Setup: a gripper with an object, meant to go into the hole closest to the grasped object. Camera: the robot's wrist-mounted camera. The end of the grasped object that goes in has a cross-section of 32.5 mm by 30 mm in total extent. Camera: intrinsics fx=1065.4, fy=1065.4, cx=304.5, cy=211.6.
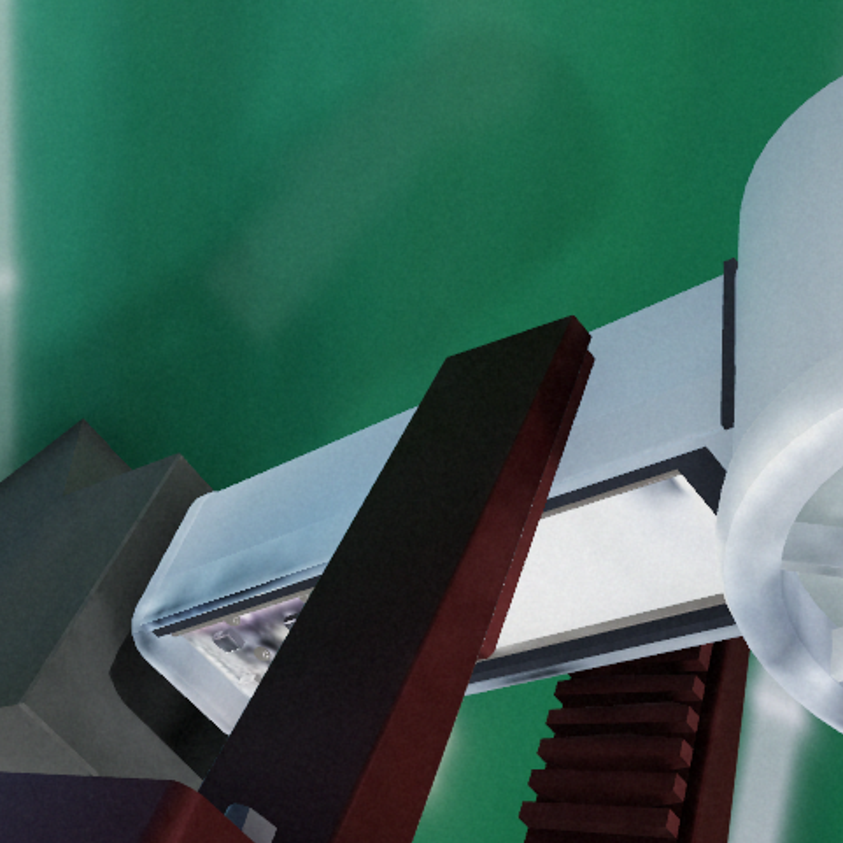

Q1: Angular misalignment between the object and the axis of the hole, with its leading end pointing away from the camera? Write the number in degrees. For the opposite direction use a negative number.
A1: -1
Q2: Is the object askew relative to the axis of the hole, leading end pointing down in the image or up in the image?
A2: down
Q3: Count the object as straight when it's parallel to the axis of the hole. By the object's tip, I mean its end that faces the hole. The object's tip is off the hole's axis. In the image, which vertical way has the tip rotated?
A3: Down
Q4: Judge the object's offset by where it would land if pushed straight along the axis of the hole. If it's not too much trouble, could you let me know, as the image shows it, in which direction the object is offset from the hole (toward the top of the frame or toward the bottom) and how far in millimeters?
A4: Toward the top of the frame, 6.0 mm
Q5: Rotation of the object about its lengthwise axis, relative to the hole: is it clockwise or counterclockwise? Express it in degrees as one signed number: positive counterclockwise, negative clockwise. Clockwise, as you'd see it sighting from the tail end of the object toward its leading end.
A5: 1
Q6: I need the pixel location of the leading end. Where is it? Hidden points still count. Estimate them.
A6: (221, 612)
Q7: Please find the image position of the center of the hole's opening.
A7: (209, 653)
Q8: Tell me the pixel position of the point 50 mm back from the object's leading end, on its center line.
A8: (448, 537)
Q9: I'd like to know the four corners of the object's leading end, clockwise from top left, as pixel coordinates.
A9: (200, 483), (308, 591), (244, 754), (117, 636)
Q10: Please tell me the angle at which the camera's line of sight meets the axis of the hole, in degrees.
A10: 40 degrees
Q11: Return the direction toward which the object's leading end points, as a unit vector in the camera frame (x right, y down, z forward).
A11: [-0.70, 0.43, 0.57]
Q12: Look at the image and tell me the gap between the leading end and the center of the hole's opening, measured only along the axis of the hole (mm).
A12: 4.0 mm
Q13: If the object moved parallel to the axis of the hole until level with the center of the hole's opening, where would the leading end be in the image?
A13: (206, 615)
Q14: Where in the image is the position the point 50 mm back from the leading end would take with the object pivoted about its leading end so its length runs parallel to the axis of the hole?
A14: (451, 561)
